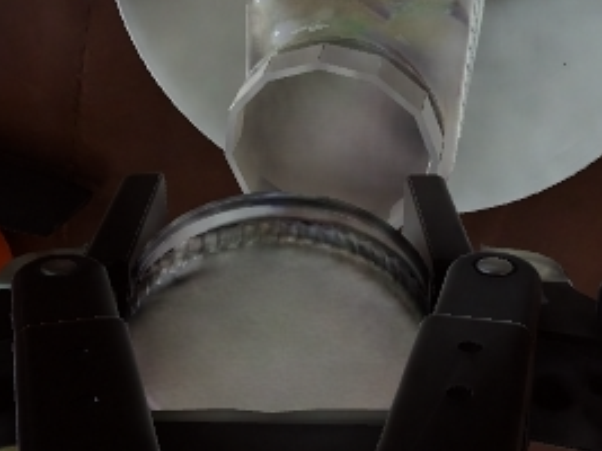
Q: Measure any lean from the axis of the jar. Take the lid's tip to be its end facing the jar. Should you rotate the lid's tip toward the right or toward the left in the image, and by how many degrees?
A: Toward the right, 10.8°
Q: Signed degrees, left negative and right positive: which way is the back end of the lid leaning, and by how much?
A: +10.8°
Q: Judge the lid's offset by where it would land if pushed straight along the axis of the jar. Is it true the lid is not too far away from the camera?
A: Yes
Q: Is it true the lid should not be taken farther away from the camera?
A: No
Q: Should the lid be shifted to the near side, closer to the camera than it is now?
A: No
